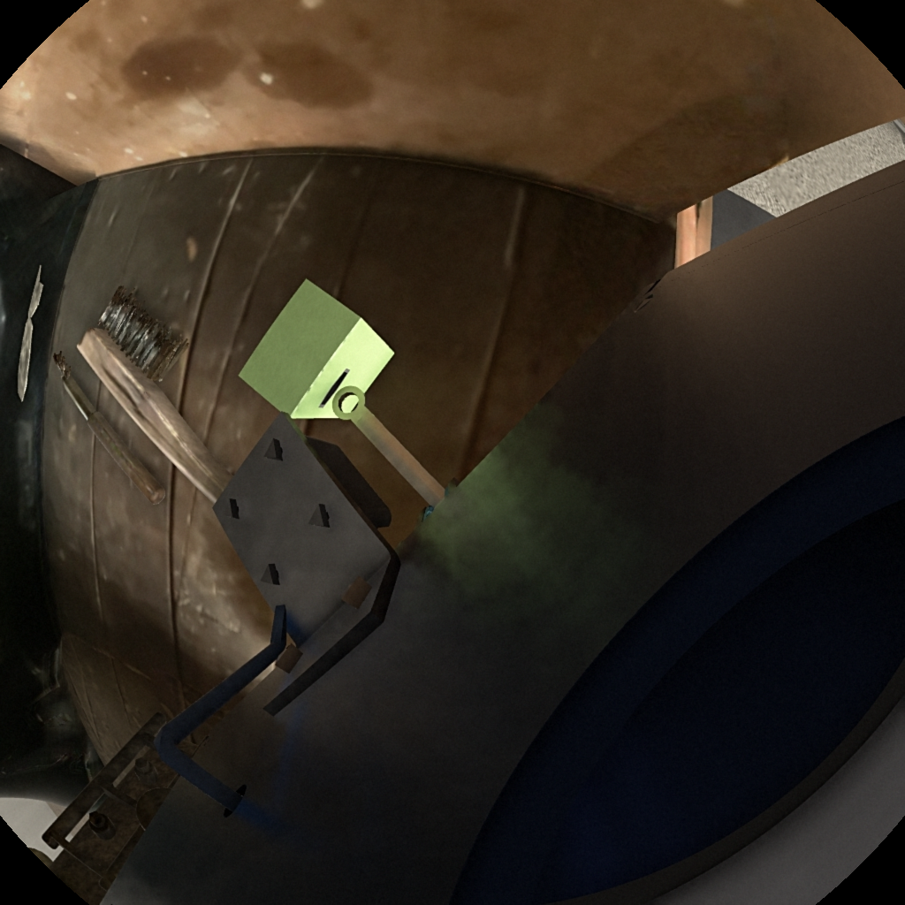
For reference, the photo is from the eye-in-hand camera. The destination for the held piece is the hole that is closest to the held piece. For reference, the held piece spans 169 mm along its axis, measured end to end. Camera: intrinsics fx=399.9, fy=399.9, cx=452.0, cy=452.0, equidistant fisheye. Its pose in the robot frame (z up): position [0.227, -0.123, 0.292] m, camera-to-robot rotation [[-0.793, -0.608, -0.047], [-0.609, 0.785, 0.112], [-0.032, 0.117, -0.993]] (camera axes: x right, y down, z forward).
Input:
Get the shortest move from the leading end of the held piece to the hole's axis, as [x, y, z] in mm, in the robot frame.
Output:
[0.0, 0.1, -0.4]

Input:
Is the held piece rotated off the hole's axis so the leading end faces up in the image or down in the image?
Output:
Up

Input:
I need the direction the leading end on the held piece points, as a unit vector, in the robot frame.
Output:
[0.96, -0.10, -0.27]

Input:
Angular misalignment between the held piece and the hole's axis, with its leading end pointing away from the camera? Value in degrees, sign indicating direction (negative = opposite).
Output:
15

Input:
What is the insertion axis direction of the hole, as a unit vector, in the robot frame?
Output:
[1.00, 0.00, 0.00]
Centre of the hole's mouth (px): (334, 388)
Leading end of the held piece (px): (339, 392)
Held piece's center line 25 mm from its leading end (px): (371, 427)
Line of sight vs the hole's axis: 74°
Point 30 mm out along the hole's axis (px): (382, 425)
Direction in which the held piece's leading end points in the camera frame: [-0.69, -0.69, 0.21]
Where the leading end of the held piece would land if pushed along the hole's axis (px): (334, 388)
